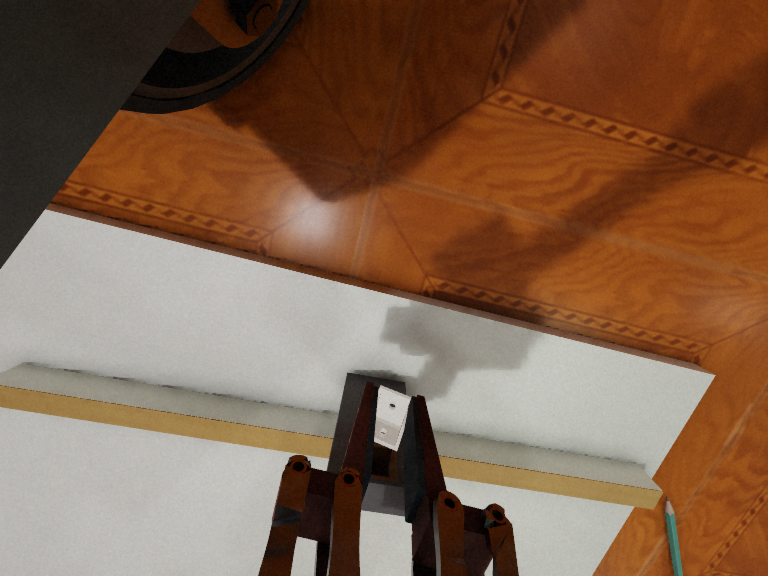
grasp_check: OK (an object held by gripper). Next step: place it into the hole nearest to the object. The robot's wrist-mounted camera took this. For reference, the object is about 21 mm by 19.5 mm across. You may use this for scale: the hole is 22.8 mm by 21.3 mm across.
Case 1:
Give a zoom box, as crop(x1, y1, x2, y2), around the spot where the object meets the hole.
crop(310, 370, 450, 510)
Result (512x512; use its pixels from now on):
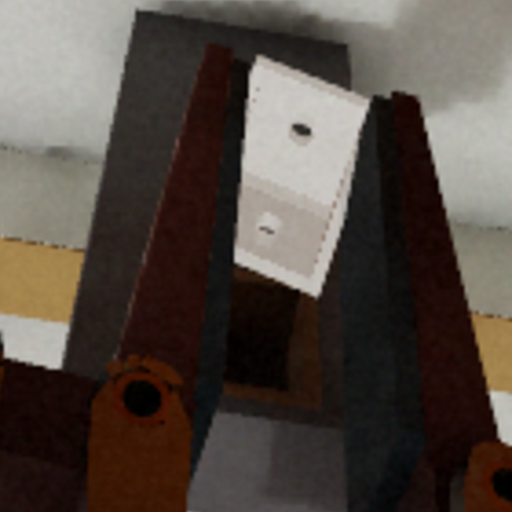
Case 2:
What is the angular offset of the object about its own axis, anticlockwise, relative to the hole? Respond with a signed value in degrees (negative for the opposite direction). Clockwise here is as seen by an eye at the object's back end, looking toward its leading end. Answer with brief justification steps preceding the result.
Across its leading end, its midline runs from (206, 201) to (330, 253)
Matched to the hole, that would run from (203, 212) to (331, 242)
So it's rolled about 14° clockwise
Answer: -14
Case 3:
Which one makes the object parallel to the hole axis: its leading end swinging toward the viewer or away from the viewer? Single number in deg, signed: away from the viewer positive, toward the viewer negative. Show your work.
If it were straight, the object would be seen about 50° from end-on
It's seen about 50° from end-on
Its back end leans 50 - 50 = 0°
Answer: 0
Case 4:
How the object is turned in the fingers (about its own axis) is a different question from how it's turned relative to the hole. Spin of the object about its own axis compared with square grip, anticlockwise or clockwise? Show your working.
Across its leading end, its midline runs from (206, 201) to (330, 253)
Square in the fingers, that would run from (203, 210) to (331, 243)
So it's rolled about 12° clockwise
Answer: Clockwise
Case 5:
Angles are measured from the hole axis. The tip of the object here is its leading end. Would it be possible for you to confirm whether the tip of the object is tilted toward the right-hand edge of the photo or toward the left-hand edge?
It is tilted toward the left-hand edge.
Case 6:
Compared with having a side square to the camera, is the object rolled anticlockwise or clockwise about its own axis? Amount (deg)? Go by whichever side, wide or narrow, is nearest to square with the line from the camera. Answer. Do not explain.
1 degree clockwise
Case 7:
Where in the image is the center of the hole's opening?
(234, 328)
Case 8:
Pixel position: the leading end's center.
(267, 227)
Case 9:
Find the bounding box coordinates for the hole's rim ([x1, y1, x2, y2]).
[159, 269, 304, 393]
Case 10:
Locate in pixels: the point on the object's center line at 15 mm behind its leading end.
(294, 150)
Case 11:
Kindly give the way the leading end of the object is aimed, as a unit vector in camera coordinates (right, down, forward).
[-0.27, 0.92, 0.29]
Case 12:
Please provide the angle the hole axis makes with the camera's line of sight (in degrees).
46
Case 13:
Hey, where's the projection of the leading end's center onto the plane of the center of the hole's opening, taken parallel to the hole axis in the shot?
(244, 332)
